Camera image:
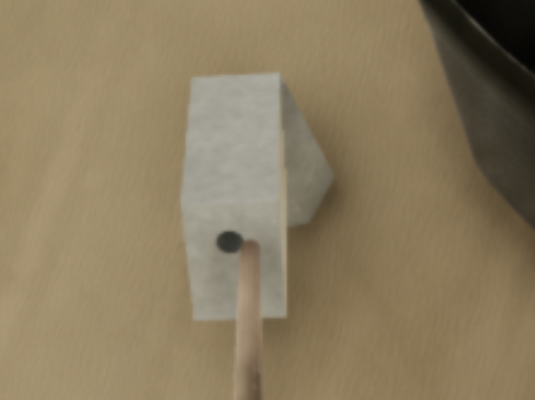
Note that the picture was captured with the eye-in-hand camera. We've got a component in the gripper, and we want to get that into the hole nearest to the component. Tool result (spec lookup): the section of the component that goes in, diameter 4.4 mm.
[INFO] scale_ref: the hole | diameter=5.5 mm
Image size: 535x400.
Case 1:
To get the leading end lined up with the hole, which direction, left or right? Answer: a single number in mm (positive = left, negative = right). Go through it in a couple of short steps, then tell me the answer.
Leading end at x=250, y=246, hole at x=230, y=242
Gap along the axis ≈ 0.5 mm
Pushed straight in, it lands at x=250, y=244
Its miss has a component of 20.3 px right
Scale that way ≈ 5.23 px/mm
Offset = 20.3 / 5.23 = 3.9 mm
Answer: 3.9

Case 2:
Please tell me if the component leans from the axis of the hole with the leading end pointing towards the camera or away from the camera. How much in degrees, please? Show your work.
If it were straight, the component would be seen about 38° from end-on
It's seen about 30° from end-on
Its rear end leans 38 - 30 = 8° towards the camera, so its leading end points away from the camera
Answer: away, 8°

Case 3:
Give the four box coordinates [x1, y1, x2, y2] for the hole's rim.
[215, 230, 244, 253]

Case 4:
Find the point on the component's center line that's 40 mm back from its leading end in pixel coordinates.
x=248, y=366

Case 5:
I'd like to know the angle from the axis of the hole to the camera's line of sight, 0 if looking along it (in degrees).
38°

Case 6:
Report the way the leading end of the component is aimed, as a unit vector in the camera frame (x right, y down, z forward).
[0.02, -0.54, 0.84]

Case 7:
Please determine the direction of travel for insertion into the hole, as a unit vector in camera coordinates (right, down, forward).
[0.03, -0.65, 0.76]

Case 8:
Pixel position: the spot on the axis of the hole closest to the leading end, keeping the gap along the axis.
x=229, y=243

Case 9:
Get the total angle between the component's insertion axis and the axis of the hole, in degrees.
7°
